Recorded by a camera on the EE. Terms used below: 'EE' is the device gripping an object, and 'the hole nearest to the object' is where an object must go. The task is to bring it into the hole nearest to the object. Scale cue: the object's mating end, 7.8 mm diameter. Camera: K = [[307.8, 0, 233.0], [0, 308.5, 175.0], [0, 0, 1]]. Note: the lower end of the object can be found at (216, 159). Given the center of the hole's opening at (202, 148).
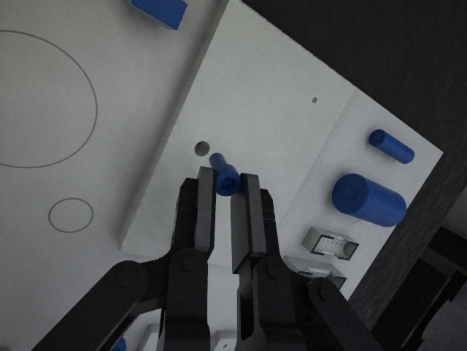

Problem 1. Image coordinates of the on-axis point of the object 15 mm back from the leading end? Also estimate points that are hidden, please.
(222, 172)
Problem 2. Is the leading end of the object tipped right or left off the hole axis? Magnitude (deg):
12° right
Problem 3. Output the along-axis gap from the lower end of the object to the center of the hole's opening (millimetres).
22.7
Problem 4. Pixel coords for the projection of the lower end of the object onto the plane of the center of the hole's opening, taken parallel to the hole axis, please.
(200, 144)
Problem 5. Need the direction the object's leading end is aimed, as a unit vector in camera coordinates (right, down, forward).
[-0.23, -0.43, 0.87]
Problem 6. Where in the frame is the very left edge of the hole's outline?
(194, 150)
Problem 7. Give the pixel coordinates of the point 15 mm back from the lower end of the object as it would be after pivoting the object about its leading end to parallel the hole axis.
(228, 171)
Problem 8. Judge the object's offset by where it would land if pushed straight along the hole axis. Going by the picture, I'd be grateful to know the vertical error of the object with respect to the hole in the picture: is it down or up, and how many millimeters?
Up, 2.6 mm
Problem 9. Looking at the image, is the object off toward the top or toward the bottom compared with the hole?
It's off toward the top of the image.
